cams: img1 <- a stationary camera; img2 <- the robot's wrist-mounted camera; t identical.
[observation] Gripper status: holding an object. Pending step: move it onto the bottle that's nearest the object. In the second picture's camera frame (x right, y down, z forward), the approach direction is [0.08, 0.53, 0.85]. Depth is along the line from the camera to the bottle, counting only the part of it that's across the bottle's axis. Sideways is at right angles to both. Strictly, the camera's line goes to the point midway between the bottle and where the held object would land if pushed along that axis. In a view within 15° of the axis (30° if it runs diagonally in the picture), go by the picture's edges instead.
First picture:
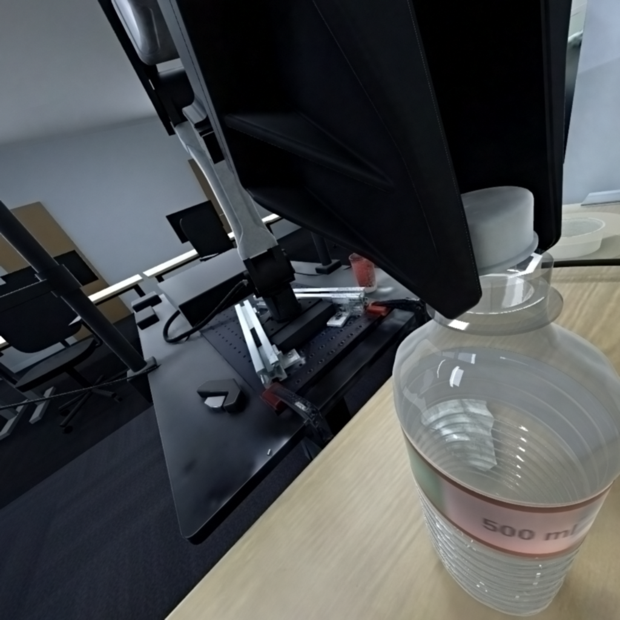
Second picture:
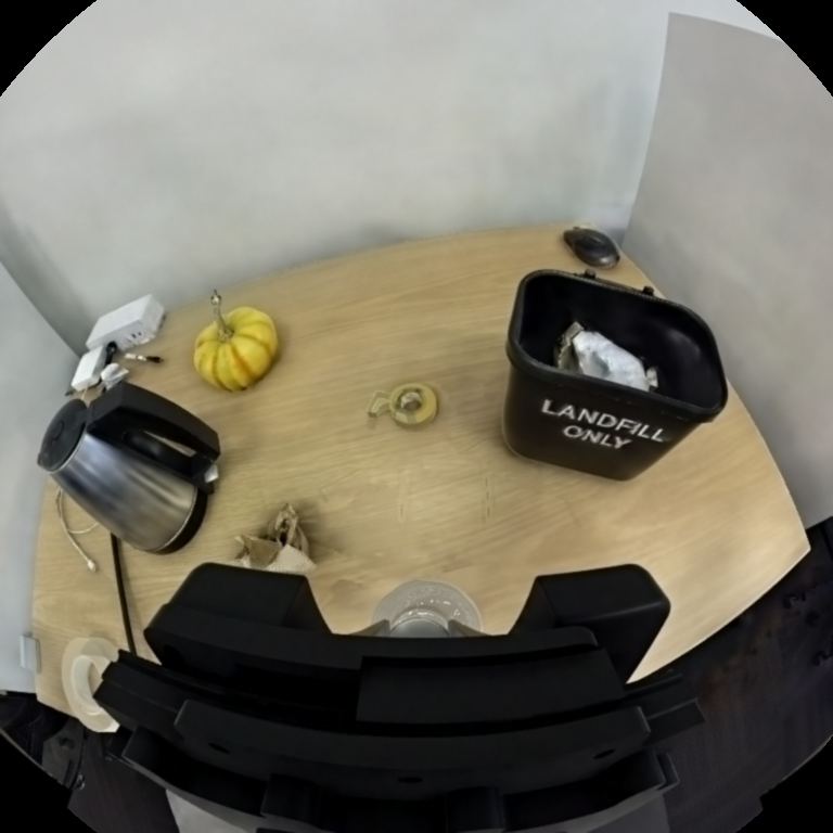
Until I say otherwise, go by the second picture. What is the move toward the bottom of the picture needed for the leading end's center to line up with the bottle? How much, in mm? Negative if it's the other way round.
-5

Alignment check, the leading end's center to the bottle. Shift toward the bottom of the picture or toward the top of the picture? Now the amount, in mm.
5 mm up

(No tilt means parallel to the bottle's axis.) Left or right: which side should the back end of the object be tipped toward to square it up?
Left

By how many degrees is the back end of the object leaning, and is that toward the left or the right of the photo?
4°, toward the right.
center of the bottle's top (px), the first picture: (485, 262)
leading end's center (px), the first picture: (466, 251)
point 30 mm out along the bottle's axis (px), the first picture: (486, 129)
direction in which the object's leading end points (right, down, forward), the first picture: [0.40, 0.79, 0.47]
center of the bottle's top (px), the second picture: (419, 637)
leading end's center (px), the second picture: (418, 649)
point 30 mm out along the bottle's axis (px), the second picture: (412, 642)
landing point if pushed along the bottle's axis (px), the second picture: (419, 649)
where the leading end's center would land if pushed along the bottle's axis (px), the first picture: (466, 260)

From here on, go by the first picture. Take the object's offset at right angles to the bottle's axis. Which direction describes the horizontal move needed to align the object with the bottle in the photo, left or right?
Right

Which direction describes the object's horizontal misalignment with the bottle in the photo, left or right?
Left

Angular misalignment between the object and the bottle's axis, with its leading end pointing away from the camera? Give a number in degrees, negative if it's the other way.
+4
